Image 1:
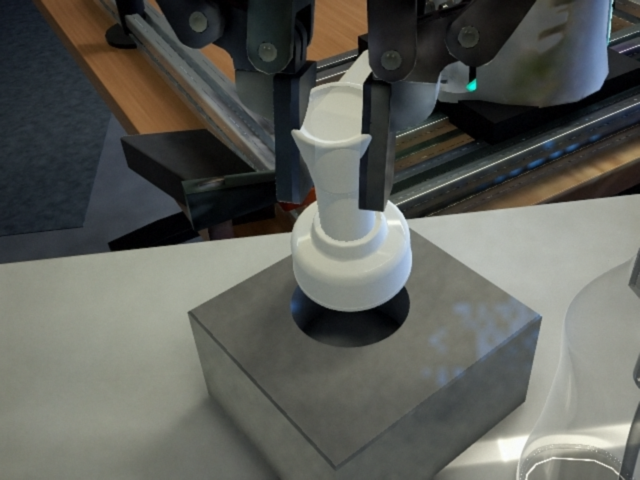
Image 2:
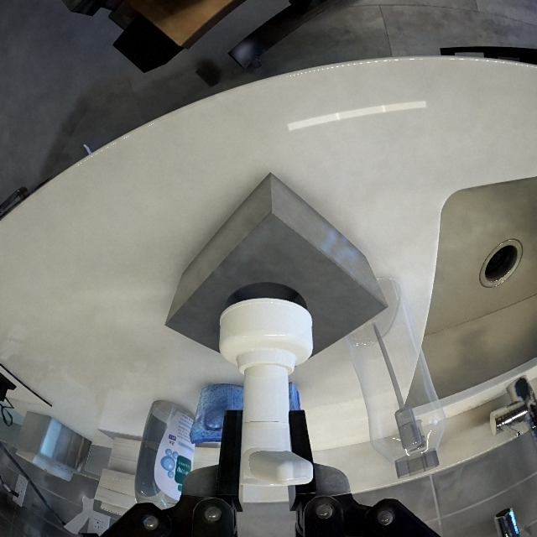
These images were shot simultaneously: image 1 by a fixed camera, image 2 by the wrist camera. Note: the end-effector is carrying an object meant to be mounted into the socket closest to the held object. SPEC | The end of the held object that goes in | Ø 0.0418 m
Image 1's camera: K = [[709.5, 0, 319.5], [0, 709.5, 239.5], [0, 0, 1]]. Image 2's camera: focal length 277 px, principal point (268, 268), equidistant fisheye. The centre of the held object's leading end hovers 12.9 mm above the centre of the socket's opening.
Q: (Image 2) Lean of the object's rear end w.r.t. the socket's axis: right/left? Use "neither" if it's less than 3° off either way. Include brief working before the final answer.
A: Leading end at (265, 323)
50 mm back along its center line: (265, 434)
If it were straight, that would be at (266, 428)
The difference has a component of 1.2 px left
At about 2.74 px/mm, that's 1.2 / 2.74 = 0.4 mm
Its rear end leans asin(0.4 / 50) = 0° that way
So: neither

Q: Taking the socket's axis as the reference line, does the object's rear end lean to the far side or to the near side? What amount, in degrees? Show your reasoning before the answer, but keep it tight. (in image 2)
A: If it were straight, the object would be seen about 49° from end-on
It's seen about 62° from end-on
Its rear end leans 62 - 49 = 13° to the far side, so its leading end points to the near side
So: far side, 13°

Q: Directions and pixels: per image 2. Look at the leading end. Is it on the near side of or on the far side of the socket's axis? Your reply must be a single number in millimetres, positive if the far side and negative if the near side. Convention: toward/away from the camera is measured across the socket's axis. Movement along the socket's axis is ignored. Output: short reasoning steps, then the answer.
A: Image 2: leading end at (265, 323), socket at (265, 313)
Image 1: leading end at (352, 261), socket at (349, 302)
Let g be the gap along the axis, d the offset away from image 2's camera, and s the offset to the right in image 2
s ≈ 0.1 mm
In image 2 it looks 4.3 mm out along the axis: 0.73 g + 0.68 d = 4.3
In image 1 it looks 14.3 mm out along the axis: 0.7 g - 0.7 d - 0.14 s = 14.3
Solving: g = 12.9 mm, d = -7.5 mm
So: -7.5

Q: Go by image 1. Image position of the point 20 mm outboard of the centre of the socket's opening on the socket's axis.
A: (347, 260)

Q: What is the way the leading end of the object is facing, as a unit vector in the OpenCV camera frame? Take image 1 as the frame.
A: [0.11, 0.61, 0.79]

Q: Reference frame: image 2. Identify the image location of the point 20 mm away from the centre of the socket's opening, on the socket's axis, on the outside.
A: (265, 345)

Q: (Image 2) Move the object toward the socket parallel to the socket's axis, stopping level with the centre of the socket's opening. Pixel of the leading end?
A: (265, 303)

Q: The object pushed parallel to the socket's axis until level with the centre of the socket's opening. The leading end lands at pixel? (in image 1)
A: (353, 287)

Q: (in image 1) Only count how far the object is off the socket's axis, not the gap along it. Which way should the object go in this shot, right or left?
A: It should go left.

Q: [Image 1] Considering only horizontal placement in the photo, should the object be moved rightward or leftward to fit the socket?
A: It should be moved leftward.
